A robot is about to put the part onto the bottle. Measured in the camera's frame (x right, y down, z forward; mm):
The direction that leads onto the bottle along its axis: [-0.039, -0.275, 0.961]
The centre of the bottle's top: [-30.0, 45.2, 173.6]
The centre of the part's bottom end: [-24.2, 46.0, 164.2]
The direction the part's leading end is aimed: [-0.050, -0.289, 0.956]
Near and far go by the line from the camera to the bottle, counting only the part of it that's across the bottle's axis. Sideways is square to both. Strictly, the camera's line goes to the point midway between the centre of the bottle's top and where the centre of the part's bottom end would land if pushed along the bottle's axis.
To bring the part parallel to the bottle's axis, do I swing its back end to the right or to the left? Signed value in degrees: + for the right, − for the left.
-0.8
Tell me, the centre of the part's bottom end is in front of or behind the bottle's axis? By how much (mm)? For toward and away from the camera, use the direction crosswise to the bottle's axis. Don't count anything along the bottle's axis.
3 mm in front
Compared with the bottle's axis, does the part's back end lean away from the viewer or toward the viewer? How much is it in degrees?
0.7° away
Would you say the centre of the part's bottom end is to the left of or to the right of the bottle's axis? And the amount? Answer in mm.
5 mm right
